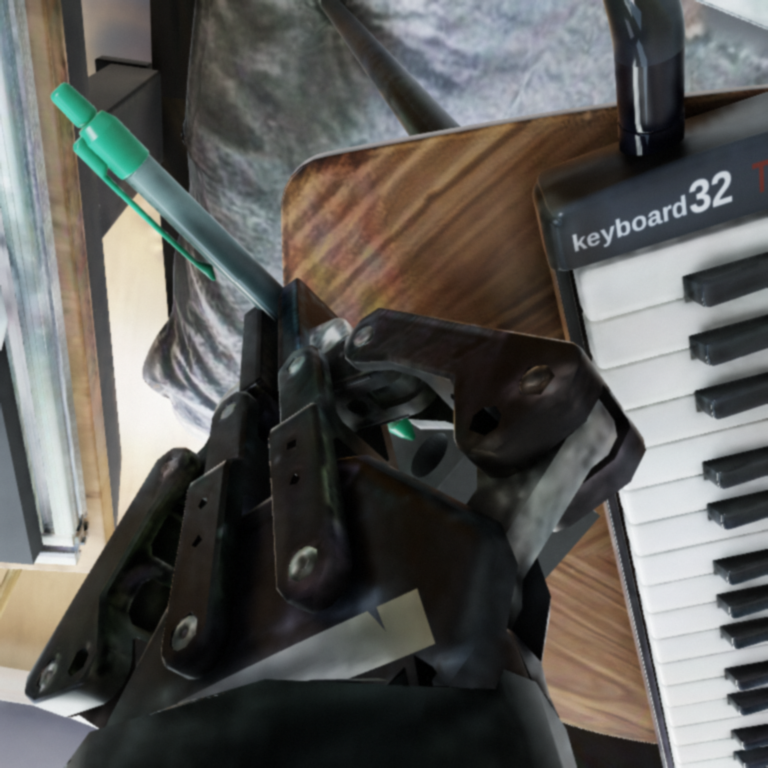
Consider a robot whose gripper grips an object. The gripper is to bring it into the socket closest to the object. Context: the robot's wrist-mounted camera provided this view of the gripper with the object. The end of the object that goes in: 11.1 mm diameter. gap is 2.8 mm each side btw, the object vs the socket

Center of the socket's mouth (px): (429, 455)
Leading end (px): (413, 438)
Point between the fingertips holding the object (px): (295, 319)
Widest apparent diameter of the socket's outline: 52 px
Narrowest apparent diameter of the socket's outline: 25 px
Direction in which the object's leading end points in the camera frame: [0.58, 0.59, 0.55]
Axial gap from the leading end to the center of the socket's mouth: 3.2 mm
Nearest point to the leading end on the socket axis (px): (421, 449)
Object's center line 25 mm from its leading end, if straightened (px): (357, 397)
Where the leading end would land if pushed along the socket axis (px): (420, 443)
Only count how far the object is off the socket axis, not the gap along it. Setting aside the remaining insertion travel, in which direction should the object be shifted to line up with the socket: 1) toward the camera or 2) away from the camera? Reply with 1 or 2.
1
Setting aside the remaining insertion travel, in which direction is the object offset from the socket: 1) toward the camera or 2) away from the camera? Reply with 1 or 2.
2
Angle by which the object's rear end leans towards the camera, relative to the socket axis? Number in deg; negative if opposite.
11.6
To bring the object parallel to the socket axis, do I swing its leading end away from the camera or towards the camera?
Towards
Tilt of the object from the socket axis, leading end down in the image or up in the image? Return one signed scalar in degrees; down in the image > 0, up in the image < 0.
6.5
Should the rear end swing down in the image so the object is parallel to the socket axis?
Yes
